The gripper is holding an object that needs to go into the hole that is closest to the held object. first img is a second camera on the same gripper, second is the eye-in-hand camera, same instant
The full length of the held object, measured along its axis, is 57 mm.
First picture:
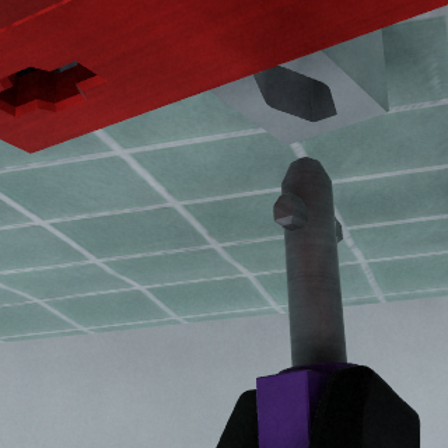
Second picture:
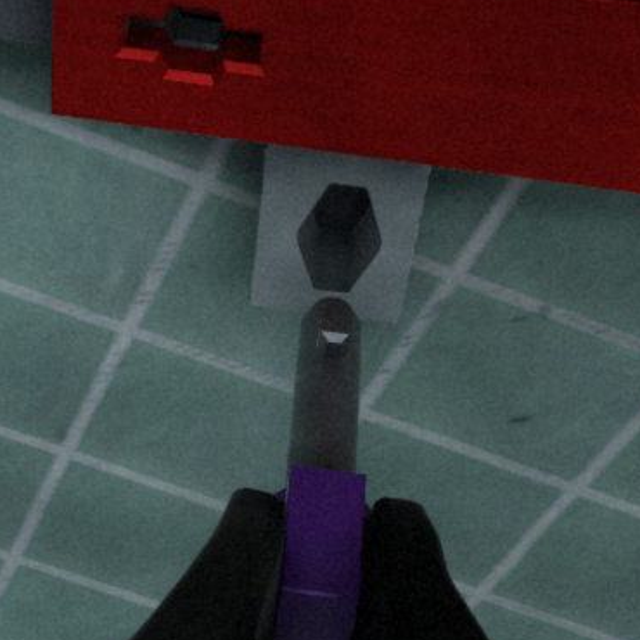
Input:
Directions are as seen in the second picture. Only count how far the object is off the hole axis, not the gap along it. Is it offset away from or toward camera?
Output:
Away

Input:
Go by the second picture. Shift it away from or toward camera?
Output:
Toward

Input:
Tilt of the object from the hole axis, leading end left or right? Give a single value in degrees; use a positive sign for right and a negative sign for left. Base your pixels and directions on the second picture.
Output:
0.2

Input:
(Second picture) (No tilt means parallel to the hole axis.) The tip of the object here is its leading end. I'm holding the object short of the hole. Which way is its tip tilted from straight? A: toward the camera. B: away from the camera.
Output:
A

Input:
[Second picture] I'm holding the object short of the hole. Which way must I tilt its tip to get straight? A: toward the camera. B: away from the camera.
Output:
B
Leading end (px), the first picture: (304, 158)
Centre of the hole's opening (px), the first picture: (297, 95)
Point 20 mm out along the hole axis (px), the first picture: (300, 195)
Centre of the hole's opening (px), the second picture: (339, 240)
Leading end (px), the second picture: (332, 304)
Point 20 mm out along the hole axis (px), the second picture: (333, 332)
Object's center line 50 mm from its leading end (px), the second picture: (311, 603)
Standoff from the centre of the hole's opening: 12.0 mm
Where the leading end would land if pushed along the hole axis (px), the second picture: (336, 250)
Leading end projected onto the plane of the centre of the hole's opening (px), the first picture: (302, 100)

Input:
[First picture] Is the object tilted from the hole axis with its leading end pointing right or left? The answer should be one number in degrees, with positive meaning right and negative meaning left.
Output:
-1.7

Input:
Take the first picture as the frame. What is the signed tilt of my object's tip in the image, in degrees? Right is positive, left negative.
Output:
-1.7°
